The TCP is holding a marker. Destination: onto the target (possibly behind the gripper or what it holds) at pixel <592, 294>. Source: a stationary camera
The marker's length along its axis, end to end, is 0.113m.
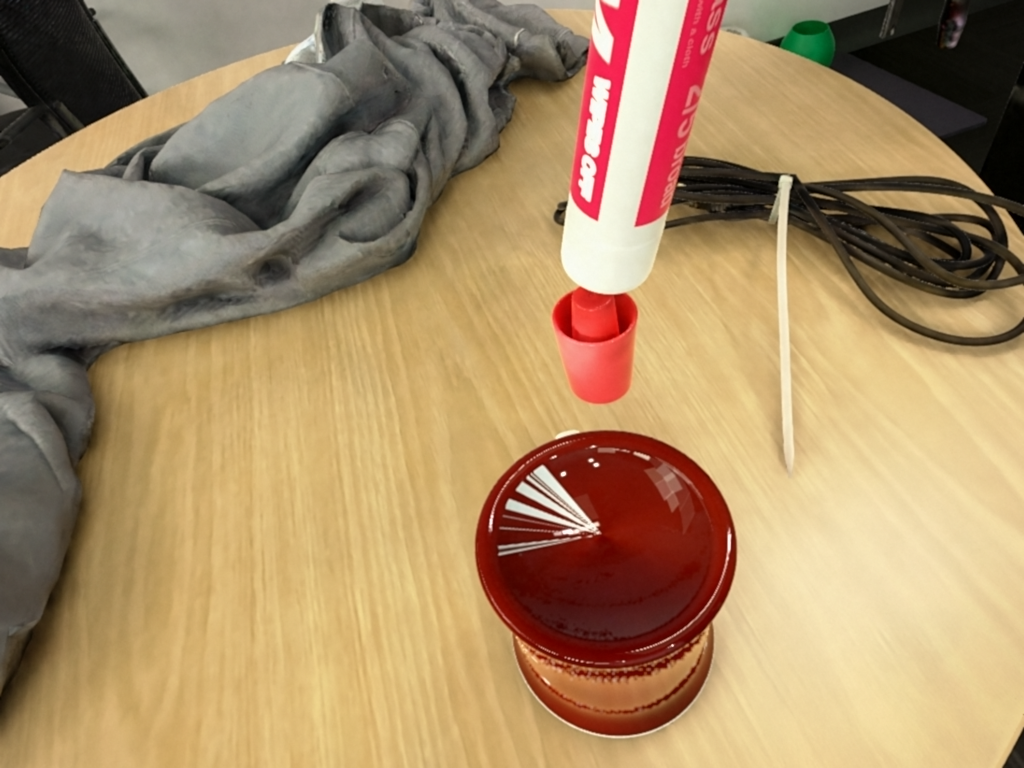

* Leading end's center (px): (606, 260)
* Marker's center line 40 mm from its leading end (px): (645, 73)
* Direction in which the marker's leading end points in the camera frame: [-0.03, 0.55, 0.84]
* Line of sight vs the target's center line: 47°
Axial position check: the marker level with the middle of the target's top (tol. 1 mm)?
No
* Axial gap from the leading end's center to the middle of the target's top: 10.1 mm
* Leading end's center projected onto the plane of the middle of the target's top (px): (607, 298)
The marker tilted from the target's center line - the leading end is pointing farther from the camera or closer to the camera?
Farther
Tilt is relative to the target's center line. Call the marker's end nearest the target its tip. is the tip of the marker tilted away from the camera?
yes
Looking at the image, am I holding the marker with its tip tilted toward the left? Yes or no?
Yes
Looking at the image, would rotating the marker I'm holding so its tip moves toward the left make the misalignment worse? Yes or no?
Yes
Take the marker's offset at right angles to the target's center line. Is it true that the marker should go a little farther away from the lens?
Yes
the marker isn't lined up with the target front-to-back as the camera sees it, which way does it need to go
back, away from the camera
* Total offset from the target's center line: 3.4 mm
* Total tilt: 12°
